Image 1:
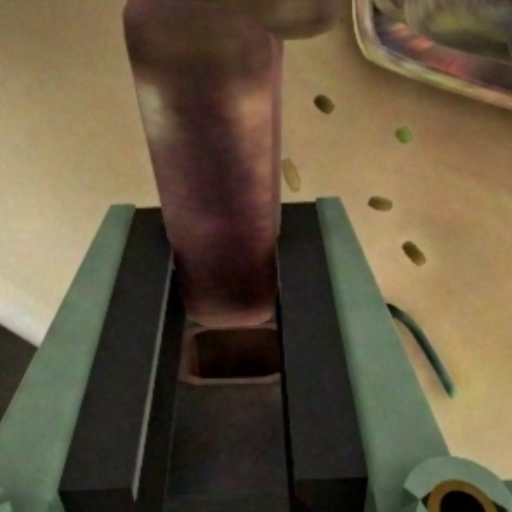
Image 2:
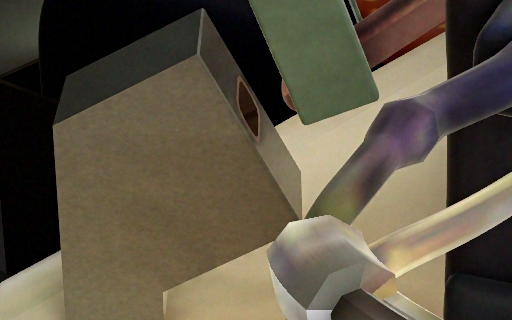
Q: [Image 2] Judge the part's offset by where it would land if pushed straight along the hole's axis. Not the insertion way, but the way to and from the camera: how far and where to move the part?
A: 0.8 mm closer to the camera
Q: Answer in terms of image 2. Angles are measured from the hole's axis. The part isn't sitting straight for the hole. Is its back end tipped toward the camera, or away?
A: Toward
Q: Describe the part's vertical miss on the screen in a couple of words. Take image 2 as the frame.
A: Too far down
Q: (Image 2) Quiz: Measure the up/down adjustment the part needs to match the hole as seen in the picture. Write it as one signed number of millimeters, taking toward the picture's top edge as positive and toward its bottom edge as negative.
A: +1.9 mm
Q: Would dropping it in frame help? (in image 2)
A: No
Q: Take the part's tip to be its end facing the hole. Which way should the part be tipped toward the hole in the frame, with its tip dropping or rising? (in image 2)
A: rising
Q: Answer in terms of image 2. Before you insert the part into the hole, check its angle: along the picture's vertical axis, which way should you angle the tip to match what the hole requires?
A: Up
